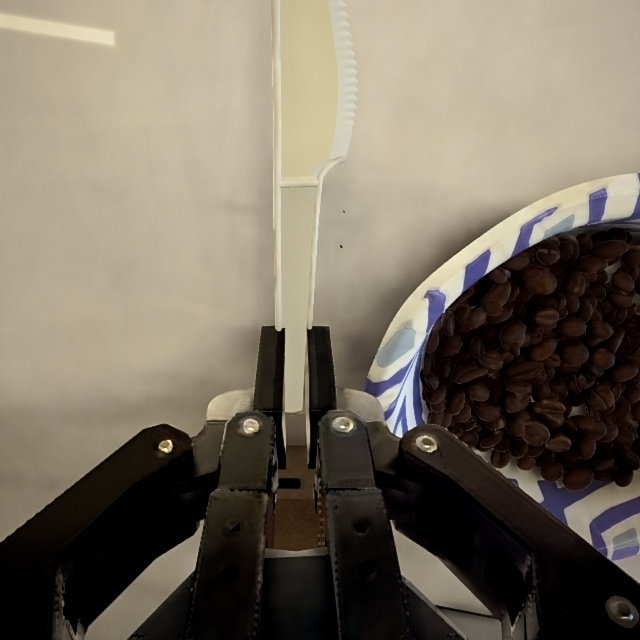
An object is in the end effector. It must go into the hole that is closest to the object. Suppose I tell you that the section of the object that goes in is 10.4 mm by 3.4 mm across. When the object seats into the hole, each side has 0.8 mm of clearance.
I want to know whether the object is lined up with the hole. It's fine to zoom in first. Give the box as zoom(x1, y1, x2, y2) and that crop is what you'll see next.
zoom(160, 330, 410, 580)
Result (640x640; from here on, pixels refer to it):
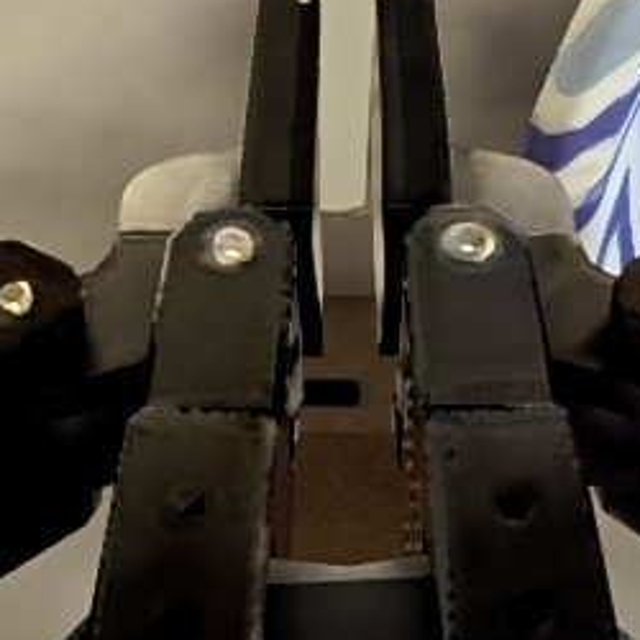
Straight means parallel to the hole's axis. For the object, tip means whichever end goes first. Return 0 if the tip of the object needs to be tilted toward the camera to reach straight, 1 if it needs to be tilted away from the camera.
0
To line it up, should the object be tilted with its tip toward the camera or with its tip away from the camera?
Tilt it 8° with its tip toward the camera.
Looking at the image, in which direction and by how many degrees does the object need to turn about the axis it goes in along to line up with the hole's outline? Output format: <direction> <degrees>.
clockwise 4
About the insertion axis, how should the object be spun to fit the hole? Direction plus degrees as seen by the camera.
CW 4°
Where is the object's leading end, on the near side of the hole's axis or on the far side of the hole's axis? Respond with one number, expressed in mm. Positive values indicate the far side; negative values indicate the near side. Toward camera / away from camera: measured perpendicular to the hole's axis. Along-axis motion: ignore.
-4
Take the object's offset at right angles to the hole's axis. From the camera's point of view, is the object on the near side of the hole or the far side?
The near side.
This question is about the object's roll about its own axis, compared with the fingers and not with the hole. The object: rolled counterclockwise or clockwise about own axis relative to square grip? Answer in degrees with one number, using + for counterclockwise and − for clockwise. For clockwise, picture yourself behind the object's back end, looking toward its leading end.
5
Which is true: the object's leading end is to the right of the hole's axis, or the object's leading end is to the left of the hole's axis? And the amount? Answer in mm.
right, 2 mm
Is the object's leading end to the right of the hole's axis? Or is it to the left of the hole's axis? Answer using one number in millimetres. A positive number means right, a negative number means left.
2
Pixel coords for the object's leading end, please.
[337, 214]
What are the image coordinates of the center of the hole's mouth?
[317, 392]
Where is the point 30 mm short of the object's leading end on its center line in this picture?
[341, 34]
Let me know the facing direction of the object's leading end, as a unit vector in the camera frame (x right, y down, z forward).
[-0.04, 0.79, 0.61]
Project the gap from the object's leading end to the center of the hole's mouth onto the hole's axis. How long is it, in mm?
35 mm
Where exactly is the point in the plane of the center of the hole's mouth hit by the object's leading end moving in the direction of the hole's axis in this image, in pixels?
[328, 412]
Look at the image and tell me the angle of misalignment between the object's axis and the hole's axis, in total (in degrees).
8°
